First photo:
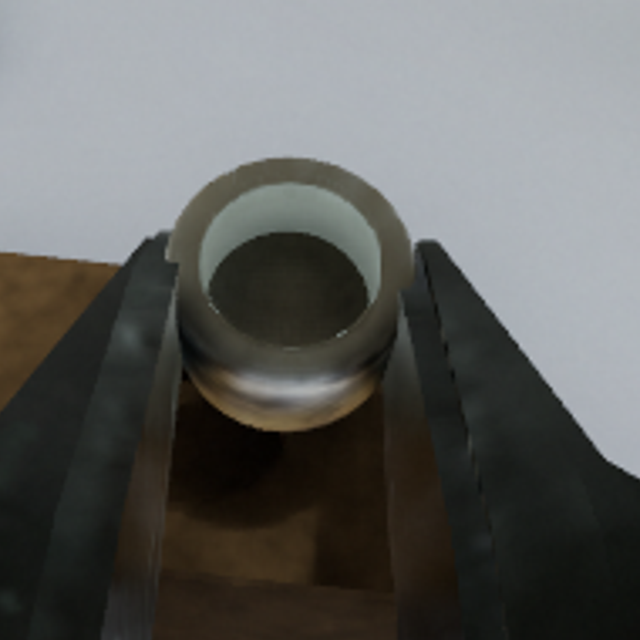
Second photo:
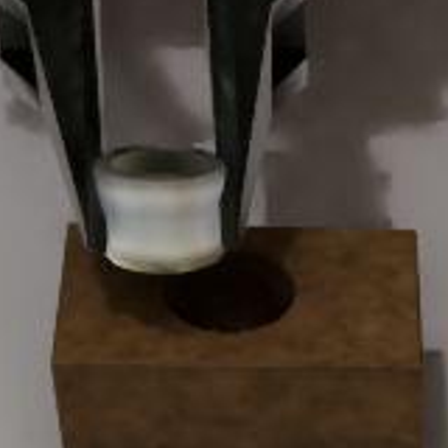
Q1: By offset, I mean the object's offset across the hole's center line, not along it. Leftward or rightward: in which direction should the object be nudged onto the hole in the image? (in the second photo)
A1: Rightward
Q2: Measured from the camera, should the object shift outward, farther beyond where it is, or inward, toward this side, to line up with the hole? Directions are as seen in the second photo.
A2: Outward
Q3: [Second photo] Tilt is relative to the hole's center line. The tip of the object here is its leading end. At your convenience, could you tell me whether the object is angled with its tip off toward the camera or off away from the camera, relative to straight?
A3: Toward
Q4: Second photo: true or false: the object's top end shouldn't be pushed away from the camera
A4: true
